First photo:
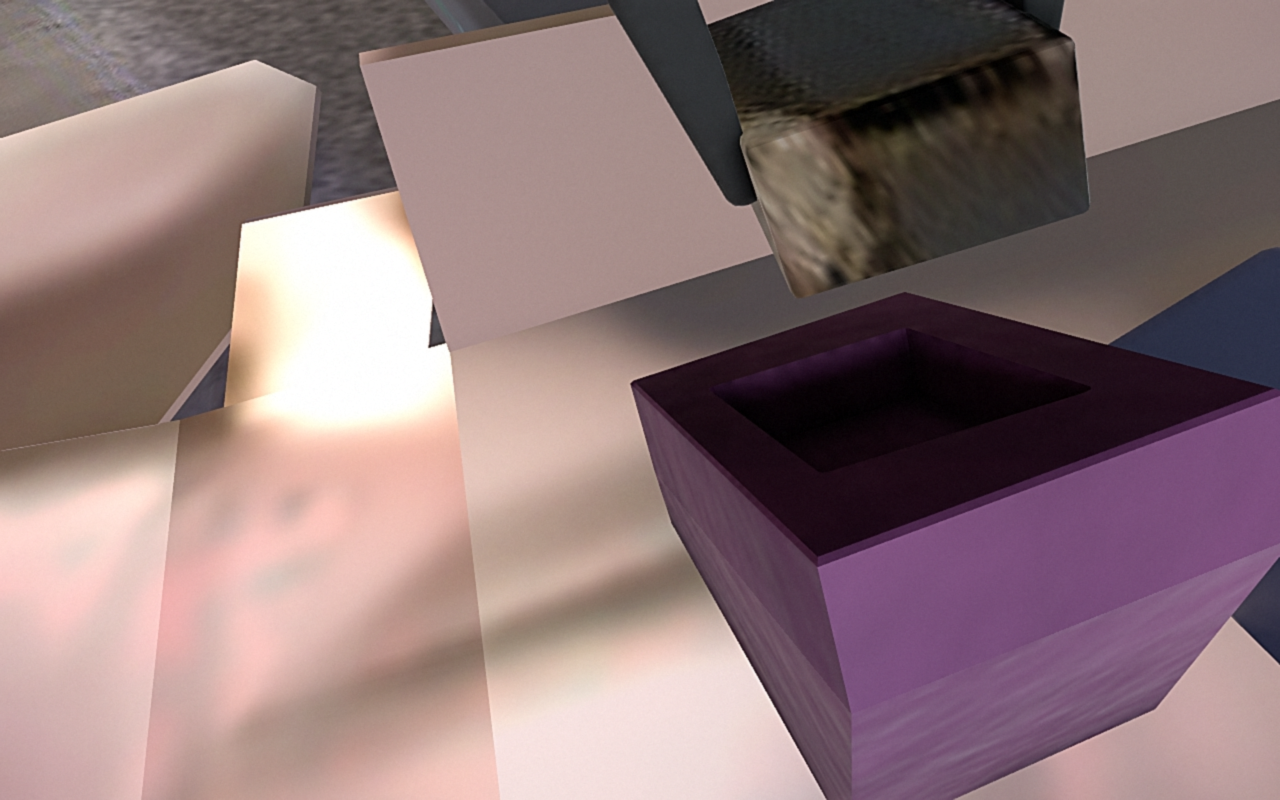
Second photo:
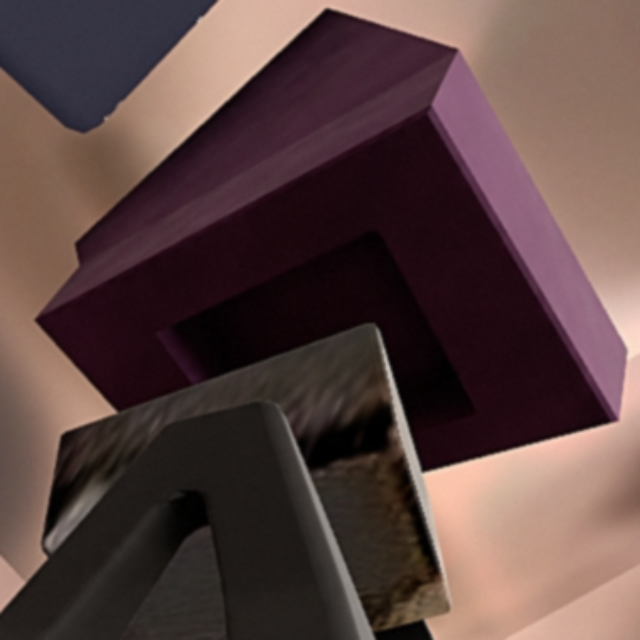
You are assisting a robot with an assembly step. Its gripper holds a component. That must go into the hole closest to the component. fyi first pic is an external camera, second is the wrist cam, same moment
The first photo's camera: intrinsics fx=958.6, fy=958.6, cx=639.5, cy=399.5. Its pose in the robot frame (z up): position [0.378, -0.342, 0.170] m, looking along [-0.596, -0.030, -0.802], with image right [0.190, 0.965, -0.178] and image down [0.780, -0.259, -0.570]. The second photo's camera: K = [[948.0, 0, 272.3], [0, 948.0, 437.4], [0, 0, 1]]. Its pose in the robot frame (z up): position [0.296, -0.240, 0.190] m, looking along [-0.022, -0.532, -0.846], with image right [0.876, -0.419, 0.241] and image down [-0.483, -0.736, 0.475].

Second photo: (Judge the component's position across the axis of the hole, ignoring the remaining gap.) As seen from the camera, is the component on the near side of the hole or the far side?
near
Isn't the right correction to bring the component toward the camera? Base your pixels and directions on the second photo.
No
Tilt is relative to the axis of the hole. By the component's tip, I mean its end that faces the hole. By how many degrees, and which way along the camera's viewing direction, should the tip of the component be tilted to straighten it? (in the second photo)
9° toward the camera
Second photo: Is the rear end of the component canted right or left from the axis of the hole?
Right
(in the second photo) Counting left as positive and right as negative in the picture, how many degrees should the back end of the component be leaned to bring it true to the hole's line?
18°
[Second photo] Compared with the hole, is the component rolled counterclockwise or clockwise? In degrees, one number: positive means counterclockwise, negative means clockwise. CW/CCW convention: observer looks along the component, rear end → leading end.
-14
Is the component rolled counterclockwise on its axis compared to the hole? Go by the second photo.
No
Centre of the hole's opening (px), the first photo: (872,388)
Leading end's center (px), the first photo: (881,182)
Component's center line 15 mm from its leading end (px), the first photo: (858,70)
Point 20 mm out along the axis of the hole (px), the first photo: (844,248)
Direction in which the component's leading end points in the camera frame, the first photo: [0.33, 0.74, 0.59]
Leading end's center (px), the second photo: (252,463)
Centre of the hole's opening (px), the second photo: (311,370)
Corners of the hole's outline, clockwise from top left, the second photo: (144,336), (374,228), (494,409), (263,477)
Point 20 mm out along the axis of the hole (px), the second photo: (269,457)
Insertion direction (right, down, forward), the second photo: [0.32, -0.67, 0.67]
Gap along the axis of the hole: 28 mm
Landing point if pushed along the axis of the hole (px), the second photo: (313,340)
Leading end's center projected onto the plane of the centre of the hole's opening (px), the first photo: (918,383)
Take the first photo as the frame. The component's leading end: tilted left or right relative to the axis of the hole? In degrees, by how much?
Right, 1 degree
